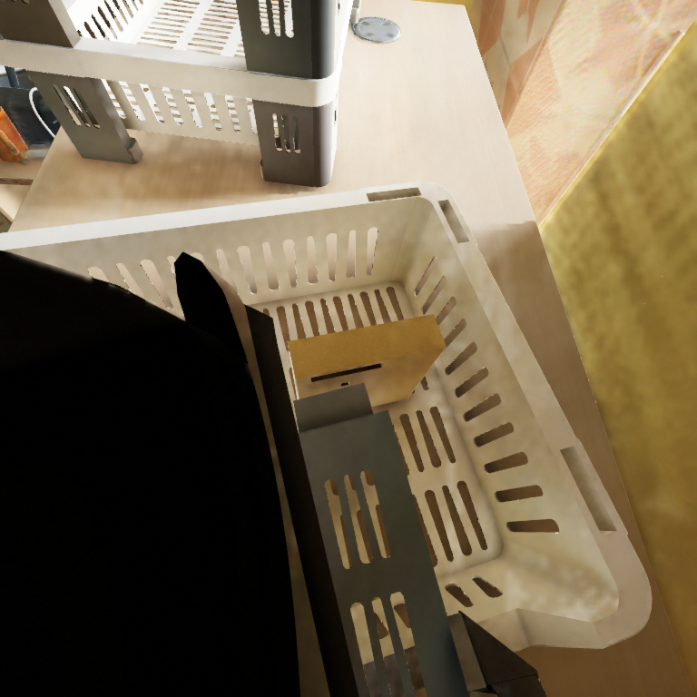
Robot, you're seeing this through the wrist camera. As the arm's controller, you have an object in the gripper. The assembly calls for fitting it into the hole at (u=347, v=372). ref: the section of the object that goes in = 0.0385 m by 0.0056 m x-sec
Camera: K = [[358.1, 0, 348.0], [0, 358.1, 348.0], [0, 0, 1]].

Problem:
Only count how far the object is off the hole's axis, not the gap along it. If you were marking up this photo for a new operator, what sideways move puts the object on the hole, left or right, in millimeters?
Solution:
Right, 12 mm

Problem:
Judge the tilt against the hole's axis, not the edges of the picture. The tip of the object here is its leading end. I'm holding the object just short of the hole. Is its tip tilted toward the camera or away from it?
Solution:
Toward the camera.

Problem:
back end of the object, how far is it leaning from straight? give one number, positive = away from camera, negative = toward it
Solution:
+3°
